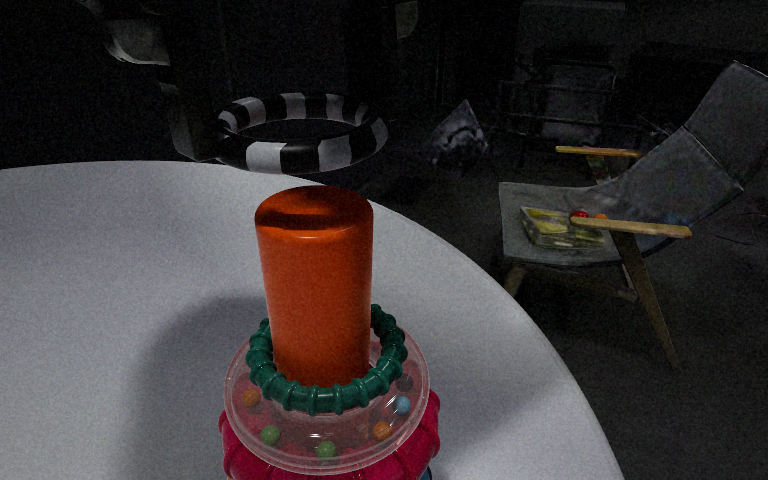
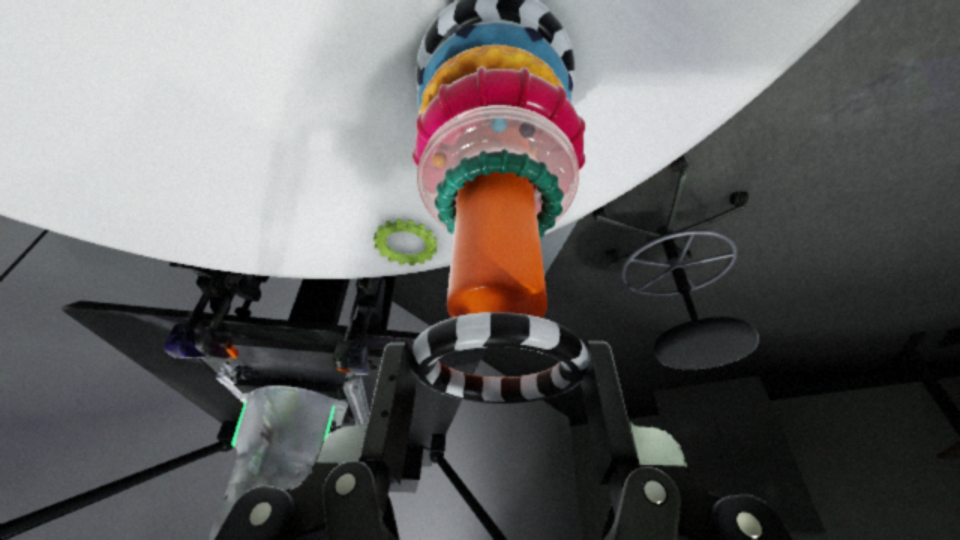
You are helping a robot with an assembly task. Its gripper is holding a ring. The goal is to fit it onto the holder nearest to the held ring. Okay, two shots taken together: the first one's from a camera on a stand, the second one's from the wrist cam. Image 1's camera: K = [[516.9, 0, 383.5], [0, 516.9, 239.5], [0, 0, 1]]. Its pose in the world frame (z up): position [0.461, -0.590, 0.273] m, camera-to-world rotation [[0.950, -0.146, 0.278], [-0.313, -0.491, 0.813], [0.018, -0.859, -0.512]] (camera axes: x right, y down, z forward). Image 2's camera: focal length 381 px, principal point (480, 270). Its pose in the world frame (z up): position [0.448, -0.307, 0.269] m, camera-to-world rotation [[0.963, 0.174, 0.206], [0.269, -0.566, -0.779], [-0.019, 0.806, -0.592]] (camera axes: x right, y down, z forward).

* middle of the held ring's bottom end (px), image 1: (297, 142)
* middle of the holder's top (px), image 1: (314, 206)
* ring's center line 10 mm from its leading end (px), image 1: (295, 113)
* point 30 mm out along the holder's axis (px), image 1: (309, 120)
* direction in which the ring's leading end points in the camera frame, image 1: [-0.01, 0.86, 0.52]
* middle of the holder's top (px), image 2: (496, 314)
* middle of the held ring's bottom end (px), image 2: (497, 350)
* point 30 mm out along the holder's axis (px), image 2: (497, 388)
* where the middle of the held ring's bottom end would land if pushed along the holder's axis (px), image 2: (496, 302)
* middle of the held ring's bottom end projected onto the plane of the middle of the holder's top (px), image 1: (301, 196)
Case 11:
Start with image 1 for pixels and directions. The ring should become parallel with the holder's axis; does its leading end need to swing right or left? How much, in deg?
0 degrees
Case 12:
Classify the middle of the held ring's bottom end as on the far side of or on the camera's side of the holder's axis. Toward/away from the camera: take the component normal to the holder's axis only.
far side
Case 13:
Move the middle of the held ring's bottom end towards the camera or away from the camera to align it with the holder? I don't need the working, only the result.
towards
